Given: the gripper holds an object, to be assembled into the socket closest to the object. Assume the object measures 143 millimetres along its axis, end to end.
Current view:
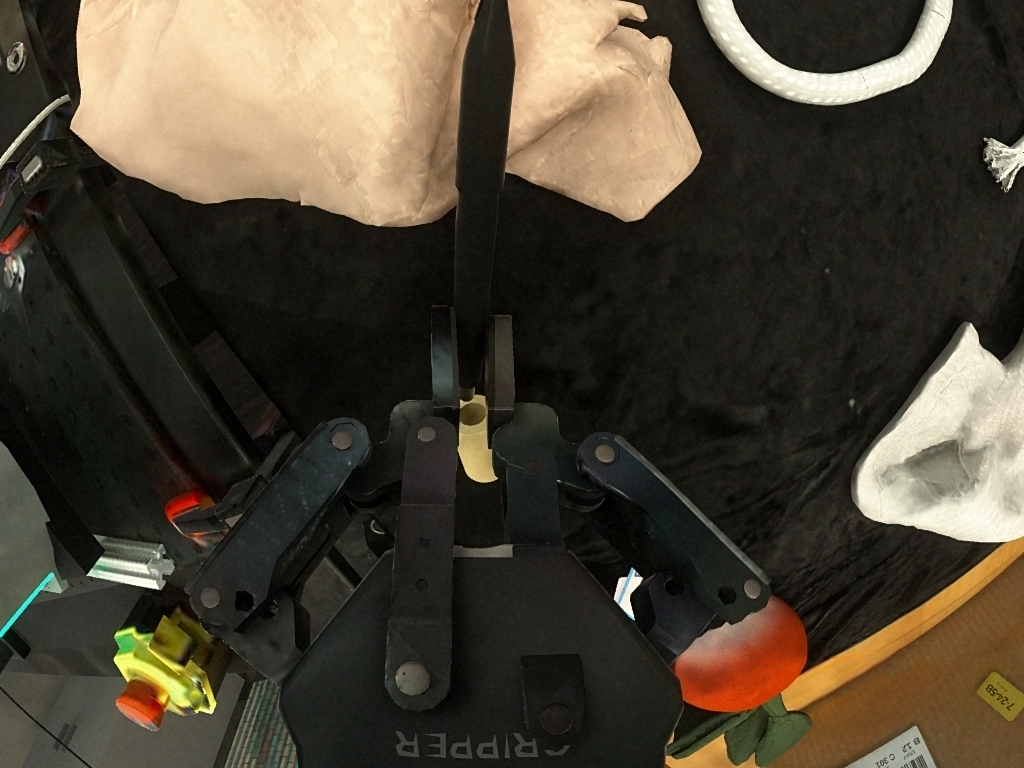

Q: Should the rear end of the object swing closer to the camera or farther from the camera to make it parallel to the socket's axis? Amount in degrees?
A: 14.4 degrees farther
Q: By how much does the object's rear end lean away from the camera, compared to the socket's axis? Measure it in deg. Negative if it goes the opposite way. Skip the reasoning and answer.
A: -14.4
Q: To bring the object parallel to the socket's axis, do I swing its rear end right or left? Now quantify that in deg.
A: 9.2 degrees left
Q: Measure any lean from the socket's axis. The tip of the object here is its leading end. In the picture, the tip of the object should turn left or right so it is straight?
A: right
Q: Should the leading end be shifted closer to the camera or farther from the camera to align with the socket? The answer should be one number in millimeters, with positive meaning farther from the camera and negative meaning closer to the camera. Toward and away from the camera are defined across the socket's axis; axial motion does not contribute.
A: 0.6
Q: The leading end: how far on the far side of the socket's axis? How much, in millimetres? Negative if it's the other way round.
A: -0.6
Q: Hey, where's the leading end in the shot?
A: [466, 394]
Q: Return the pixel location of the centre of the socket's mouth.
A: [472, 414]
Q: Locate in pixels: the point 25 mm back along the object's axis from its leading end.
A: [468, 356]
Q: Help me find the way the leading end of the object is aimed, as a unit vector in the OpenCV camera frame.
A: [-0.10, 0.51, 0.85]
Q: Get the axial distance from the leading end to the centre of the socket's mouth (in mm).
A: 12.3
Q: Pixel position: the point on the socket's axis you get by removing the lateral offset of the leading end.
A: [466, 393]
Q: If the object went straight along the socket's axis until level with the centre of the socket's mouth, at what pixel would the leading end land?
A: [472, 415]
